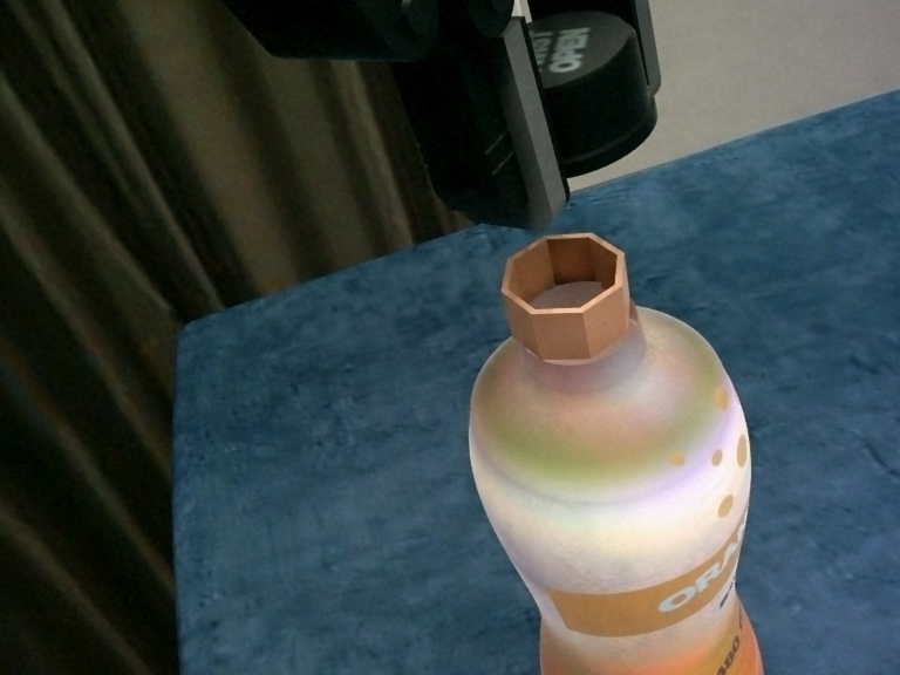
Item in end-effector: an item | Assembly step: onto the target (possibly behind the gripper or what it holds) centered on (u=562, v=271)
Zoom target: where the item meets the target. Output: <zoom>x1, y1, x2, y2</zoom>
<zoom>480, 30, 870, 420</zoom>
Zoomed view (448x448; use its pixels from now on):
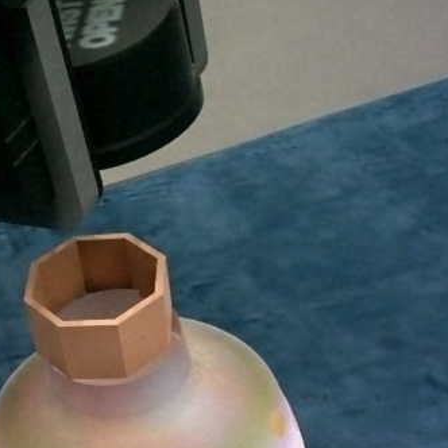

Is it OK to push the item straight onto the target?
Not yet. Swing the item's upper end 5 deg right and 4 deg toward the camera, pivoting on its leading end. Shift the item 6.0 mm left and 1.9 mm away from the camera. Then guide it straight on.
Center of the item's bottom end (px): (102, 116)
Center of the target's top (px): (94, 277)
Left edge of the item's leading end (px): (5, 142)
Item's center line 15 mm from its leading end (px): (81, 33)
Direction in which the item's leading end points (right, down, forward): [0.29, 0.74, 0.61]
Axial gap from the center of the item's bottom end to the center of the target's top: 35.1 mm
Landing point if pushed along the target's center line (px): (128, 278)
